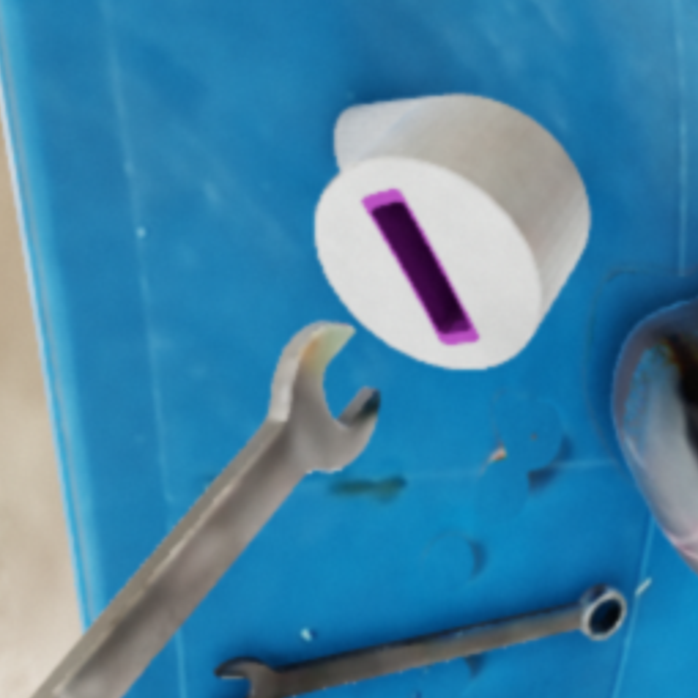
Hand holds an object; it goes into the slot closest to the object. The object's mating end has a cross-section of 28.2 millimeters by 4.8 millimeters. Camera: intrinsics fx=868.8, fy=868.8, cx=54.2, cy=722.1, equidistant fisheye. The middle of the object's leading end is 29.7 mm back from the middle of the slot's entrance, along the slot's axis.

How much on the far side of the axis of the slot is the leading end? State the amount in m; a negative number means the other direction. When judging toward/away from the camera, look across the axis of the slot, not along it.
+0.0032
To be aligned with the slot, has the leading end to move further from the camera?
No
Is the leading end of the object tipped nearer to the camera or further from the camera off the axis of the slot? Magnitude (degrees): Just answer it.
3 degrees nearer
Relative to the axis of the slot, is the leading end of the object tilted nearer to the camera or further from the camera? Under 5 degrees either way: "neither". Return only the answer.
neither
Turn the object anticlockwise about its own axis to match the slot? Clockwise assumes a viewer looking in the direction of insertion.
Yes
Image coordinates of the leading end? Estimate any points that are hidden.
(360, 359)
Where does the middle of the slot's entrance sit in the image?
(422, 269)
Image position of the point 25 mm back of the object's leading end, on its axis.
(292, 440)
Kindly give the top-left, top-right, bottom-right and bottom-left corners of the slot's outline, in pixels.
(368, 209), (402, 199), (472, 330), (439, 334)
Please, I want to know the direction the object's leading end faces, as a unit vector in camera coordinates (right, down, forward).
[0.64, -0.76, 0.13]
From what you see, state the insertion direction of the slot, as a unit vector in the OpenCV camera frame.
[0.62, -0.76, 0.18]
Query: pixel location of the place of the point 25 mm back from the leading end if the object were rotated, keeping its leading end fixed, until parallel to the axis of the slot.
(296, 438)
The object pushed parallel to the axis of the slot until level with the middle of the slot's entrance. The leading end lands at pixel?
(422, 283)
